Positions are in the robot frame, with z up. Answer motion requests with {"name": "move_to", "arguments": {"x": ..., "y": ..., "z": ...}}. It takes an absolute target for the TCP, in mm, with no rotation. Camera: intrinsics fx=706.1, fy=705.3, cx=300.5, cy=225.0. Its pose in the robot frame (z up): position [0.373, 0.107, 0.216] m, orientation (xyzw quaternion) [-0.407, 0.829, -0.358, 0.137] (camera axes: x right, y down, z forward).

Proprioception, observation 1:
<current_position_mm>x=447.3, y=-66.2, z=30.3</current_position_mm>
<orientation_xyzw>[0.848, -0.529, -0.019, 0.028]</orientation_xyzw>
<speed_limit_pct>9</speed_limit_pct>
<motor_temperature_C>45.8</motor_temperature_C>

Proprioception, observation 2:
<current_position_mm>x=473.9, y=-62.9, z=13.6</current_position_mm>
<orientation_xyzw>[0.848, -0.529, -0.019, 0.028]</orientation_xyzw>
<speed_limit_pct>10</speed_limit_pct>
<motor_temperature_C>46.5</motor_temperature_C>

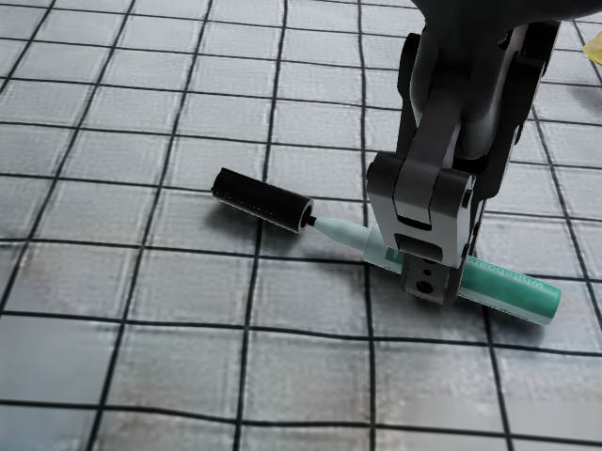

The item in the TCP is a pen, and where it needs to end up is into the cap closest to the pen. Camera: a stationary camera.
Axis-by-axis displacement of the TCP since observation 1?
x=26.6, y=3.3, z=-16.7

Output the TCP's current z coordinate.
13.6
